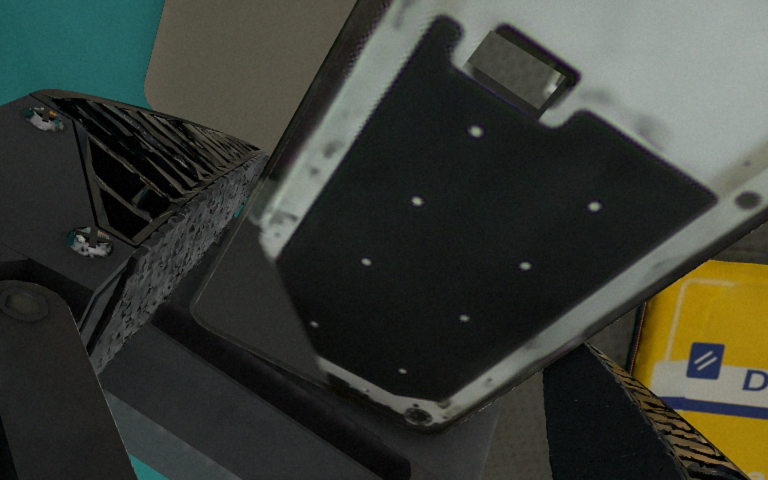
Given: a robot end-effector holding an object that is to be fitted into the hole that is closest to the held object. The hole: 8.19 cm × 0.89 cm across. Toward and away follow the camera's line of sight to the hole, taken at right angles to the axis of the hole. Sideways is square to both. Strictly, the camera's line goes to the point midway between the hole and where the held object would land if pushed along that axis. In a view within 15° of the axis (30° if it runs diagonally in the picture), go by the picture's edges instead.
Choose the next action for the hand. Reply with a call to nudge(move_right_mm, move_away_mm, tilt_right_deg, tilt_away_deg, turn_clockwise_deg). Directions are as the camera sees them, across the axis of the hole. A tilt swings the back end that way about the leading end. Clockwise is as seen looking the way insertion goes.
nudge(-1.9, -9.0, 0, -1, 9)
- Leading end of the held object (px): (313, 376)
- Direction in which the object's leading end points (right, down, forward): [-0.48, 0.56, 0.68]
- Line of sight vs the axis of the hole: 30 degrees
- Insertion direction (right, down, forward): [-0.47, 0.54, 0.70]
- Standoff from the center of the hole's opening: 2.0 mm
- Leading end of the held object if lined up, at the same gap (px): (288, 392)
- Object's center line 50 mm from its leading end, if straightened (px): (403, 286)
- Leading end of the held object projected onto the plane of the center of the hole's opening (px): (310, 379)
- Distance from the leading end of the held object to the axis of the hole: 9.2 mm
